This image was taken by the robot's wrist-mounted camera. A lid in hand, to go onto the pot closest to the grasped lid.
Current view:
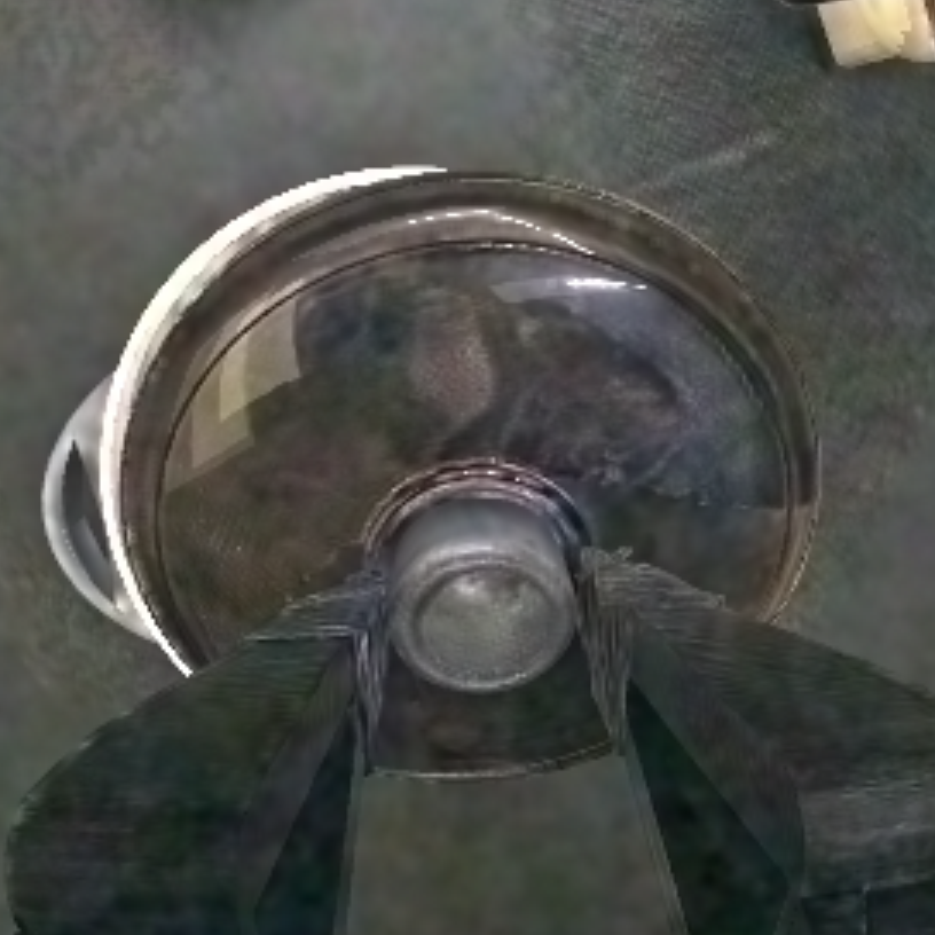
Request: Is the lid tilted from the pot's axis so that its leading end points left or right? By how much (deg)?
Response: left, 3°
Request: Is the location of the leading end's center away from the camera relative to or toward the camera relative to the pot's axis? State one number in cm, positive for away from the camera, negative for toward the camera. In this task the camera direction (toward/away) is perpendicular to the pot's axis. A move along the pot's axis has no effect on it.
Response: -0.20
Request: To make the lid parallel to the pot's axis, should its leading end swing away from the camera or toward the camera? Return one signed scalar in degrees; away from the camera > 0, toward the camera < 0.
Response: 14
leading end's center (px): [474, 515]
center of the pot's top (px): [411, 498]
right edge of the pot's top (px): [729, 507]
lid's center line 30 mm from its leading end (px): [486, 630]
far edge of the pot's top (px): [408, 775]
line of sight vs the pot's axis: 17°
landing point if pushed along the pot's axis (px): [472, 489]
